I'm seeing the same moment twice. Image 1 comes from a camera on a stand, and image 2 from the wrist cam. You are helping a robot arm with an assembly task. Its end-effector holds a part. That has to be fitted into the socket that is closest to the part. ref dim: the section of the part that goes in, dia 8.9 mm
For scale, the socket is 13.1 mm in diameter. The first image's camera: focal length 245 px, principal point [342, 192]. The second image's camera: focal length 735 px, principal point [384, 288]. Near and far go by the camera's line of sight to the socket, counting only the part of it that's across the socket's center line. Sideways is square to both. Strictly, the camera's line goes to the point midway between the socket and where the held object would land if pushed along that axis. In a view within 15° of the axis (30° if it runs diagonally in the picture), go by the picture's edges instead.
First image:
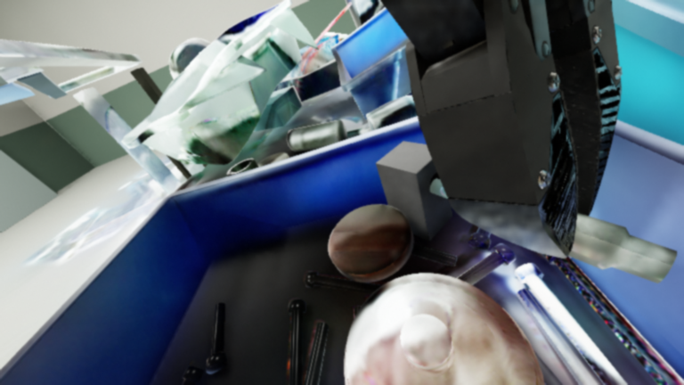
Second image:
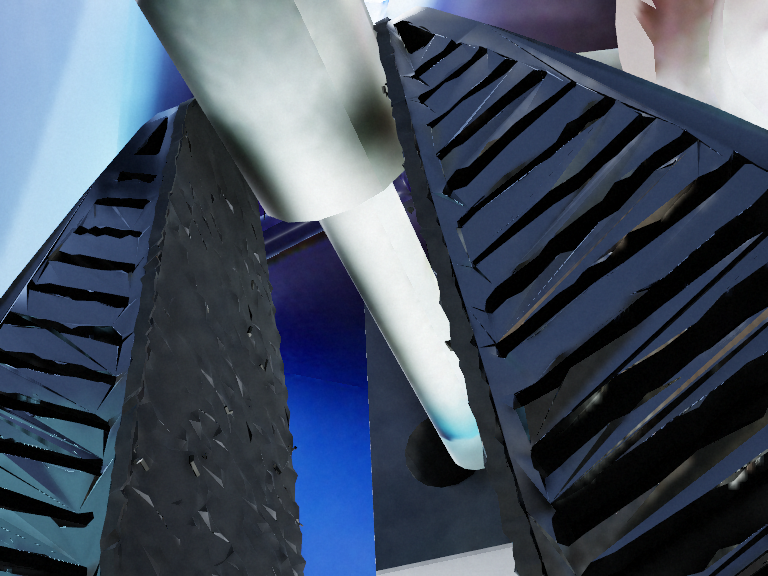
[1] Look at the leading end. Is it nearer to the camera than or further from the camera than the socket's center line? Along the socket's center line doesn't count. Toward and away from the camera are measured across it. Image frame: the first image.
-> Nearer

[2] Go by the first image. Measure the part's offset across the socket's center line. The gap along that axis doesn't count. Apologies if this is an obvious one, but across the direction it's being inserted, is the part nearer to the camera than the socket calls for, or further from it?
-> nearer

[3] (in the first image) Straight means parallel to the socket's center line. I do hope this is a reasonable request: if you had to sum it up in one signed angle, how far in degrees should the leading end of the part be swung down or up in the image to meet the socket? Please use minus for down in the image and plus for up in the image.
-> -3°

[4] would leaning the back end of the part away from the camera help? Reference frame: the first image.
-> no

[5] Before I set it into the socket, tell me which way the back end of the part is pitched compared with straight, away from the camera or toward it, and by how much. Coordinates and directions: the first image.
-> Away from the camera by 3°
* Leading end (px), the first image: [434, 185]
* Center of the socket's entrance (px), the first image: [436, 182]
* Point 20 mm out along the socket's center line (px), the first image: [468, 190]
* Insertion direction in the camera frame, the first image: [-0.61, -0.27, 0.74]
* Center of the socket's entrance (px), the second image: [445, 447]
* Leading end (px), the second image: [478, 443]
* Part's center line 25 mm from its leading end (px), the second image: [423, 335]
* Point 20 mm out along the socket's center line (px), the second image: [400, 377]
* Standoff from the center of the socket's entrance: 2.7 mm
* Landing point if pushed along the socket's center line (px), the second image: [483, 452]
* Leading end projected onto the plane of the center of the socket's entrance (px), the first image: [430, 184]
